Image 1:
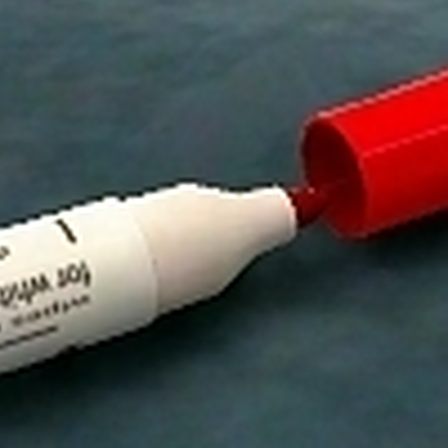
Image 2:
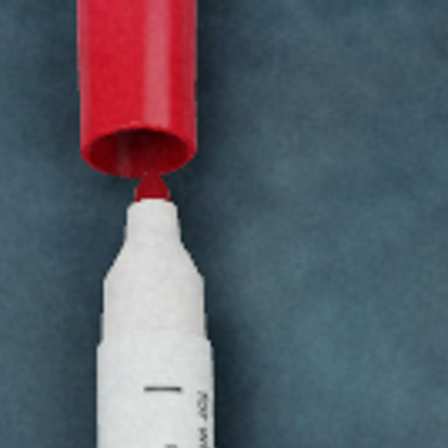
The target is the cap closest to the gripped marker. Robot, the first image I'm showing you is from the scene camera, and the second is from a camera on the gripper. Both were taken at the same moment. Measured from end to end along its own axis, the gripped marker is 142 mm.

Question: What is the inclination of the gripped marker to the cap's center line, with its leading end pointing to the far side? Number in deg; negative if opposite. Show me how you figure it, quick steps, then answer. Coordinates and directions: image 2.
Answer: If it were straight, the gripped marker would be seen about 62° from end-on
It's seen about 61° from end-on
Its tail end leans 62 - 61 = 1° to the near side, so its leading end points to the far side
Final answer: 1

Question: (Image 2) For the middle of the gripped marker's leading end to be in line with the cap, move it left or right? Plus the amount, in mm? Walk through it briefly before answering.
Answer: Leading end at (151, 172), cap at (138, 153)
Gap along the axis ≈ 2.3 mm
Pushed straight in, it lands at (151, 157)
Its miss has a component of 13.0 px right
Scale that way ≈ 7.51 px/mm
Offset = 13.0 / 7.51 = 1.7 mm
Final answer: Left, 1.7 mm

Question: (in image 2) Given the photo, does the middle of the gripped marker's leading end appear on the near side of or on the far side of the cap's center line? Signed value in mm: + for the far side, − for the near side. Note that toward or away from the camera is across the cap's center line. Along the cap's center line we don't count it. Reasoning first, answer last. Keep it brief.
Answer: Image 2: leading end at (151, 172), cap at (138, 153)
Image 1: leading end at (325, 200), cap at (333, 177)
Let g be the gap along the axis, d the offset away from image 2's camera, and s the offset to the right in image 2
s ≈ 1.7 mm
In image 2 it looks 2.7 mm out along the axis: 0.87 g + 0.48 d = 2.7
In image 1 it looks 2.2 mm across the axis (down is positive): 0.83 d + 0.56 s = 2.2
Solving: g = 2.3 mm, d = 1.5 mm
Final answer: 1.5

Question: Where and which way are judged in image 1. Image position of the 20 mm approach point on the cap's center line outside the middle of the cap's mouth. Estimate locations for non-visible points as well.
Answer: (188, 226)

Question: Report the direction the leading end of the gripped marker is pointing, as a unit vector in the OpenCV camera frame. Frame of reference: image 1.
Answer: [0.88, -0.17, 0.45]

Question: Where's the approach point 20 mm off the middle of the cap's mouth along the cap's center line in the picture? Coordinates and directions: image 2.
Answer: (141, 285)

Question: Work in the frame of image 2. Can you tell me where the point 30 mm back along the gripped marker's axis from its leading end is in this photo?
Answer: (155, 376)

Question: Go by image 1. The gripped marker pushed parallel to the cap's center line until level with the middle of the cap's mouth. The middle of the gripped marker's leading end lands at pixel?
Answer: (342, 194)

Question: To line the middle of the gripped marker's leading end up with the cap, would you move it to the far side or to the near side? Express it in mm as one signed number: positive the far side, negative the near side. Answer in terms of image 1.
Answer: 0.6
